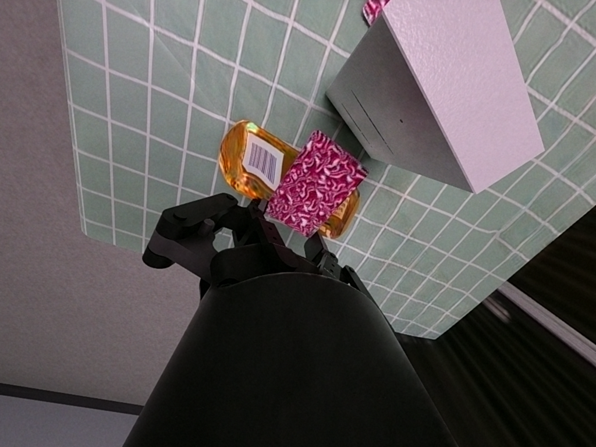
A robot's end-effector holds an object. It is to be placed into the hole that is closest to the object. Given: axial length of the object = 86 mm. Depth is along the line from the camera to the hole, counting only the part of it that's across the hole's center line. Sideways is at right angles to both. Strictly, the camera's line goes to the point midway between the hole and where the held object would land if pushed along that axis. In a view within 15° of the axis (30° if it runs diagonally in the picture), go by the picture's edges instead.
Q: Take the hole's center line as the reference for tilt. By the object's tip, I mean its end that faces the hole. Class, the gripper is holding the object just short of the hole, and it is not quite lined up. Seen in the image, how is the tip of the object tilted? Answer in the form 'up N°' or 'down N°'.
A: up 11°
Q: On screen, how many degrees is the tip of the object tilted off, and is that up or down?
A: 11°, up
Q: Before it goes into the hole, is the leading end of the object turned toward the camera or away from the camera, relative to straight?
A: toward
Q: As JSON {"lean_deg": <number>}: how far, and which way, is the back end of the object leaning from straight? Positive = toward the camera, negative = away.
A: {"lean_deg": -10}
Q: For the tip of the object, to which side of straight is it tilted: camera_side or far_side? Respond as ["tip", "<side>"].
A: ["tip", "camera_side"]
